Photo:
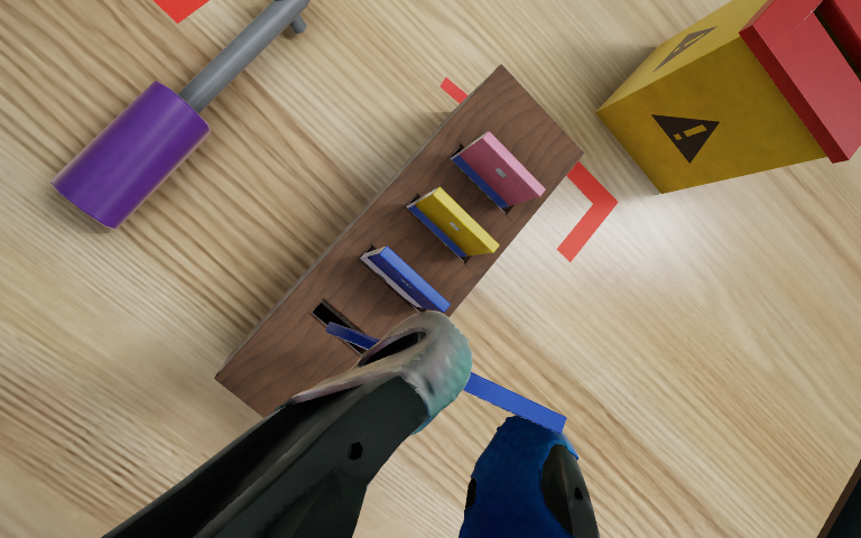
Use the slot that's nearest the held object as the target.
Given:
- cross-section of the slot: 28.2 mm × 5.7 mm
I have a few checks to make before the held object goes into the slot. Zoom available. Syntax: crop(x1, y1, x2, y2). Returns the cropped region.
crop(250, 200, 570, 520)
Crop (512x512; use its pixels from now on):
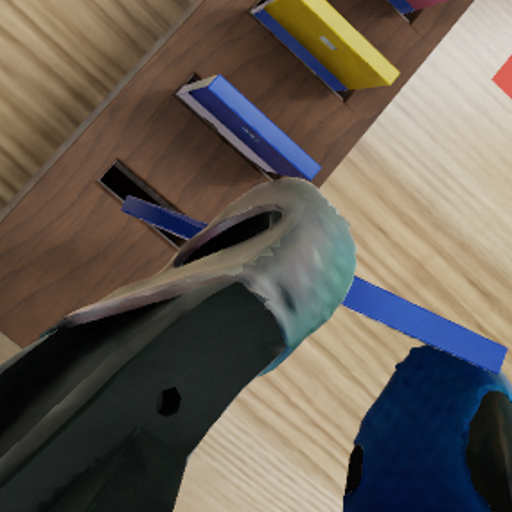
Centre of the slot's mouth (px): (159, 215)
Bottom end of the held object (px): (182, 228)
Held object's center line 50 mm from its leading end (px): (312, 280)
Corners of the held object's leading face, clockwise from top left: (127, 194), (239, 246), (233, 260), (119, 210)
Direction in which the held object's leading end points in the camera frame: [-0.48, -0.02, 0.88]
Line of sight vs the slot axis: 9°
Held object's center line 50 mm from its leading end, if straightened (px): (240, 271)

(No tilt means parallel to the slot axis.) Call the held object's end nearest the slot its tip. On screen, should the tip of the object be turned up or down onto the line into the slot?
down

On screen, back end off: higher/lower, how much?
Lower, 2°

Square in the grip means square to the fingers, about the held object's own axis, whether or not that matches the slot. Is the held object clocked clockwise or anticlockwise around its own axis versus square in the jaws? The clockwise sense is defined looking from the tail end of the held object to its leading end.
Anticlockwise

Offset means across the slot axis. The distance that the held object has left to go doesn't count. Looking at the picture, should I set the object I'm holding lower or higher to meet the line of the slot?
higher

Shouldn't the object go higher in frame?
Yes

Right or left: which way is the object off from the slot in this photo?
It's off to the right.

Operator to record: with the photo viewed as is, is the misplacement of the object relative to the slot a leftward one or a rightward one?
Rightward

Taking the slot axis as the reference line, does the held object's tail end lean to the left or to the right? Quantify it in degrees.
Right, 12°

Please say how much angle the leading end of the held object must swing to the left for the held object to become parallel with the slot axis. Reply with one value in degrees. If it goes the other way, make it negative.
-12

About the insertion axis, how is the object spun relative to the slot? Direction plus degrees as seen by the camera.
CCW 16°

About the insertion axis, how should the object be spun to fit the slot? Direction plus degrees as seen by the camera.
CW 16°
